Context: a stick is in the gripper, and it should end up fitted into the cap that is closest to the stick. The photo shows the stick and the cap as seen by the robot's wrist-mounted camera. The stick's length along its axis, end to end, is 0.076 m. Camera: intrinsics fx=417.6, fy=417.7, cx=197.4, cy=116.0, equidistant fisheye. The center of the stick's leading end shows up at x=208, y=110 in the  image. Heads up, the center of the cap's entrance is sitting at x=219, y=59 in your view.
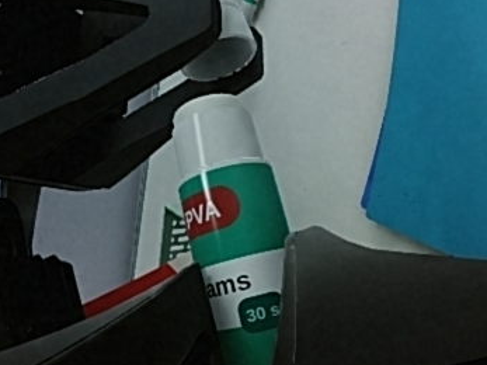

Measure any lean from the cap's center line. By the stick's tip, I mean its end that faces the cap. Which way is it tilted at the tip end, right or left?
right
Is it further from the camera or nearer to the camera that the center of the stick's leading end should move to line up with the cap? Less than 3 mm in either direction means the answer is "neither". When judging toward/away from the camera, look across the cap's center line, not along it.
further
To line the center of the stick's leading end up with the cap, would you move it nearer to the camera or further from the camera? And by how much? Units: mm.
further, 6 mm
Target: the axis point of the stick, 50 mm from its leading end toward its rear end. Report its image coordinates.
x=265, y=346
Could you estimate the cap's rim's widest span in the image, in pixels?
71 px
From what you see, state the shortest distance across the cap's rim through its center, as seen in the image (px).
37 px
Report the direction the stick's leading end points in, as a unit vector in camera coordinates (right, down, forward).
[-0.21, -0.88, 0.43]
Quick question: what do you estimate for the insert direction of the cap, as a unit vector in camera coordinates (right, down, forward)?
[-0.28, -0.87, 0.41]
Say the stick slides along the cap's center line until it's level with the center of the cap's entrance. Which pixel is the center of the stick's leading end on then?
x=189, y=54
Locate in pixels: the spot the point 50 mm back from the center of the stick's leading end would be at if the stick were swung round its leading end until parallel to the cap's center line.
x=282, y=340
